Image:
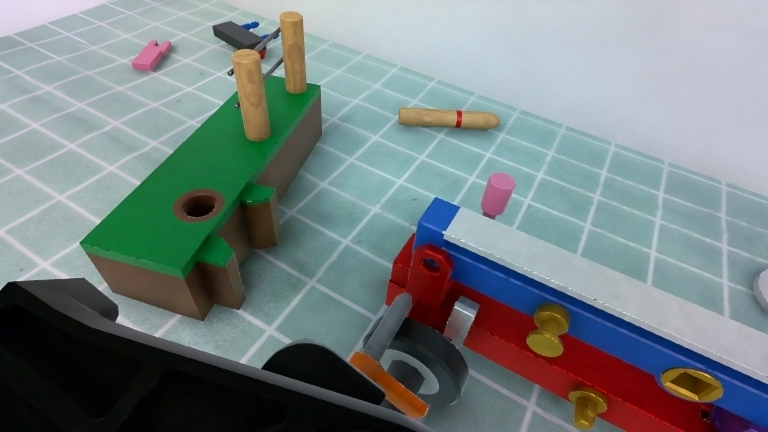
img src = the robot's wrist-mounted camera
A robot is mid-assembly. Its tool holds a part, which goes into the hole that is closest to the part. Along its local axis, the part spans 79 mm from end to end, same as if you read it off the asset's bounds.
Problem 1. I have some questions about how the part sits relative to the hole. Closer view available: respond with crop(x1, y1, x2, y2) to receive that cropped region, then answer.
crop(340, 210, 460, 330)
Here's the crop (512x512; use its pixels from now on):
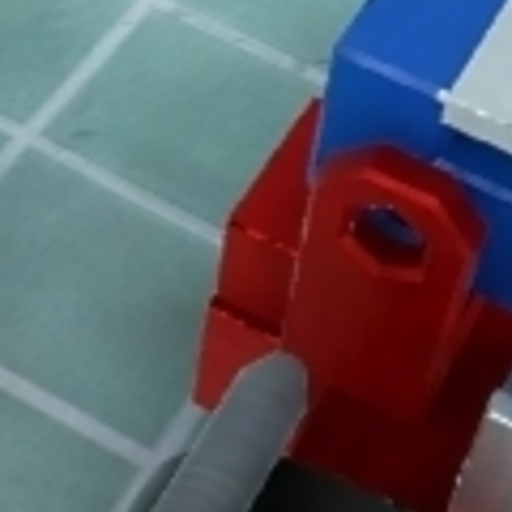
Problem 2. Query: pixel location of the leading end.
(288, 365)
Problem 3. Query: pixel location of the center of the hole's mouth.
(384, 243)
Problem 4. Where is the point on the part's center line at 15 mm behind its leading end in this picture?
(224, 471)
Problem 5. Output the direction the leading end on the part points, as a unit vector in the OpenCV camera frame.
[0.47, -0.59, 0.66]
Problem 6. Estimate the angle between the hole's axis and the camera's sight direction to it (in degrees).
52 degrees
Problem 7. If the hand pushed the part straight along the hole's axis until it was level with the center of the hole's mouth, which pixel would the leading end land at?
(340, 281)
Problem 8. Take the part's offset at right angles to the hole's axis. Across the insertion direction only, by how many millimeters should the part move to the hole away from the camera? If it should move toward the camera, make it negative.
-10.0 mm
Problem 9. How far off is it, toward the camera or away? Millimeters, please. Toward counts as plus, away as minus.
-10.0 mm
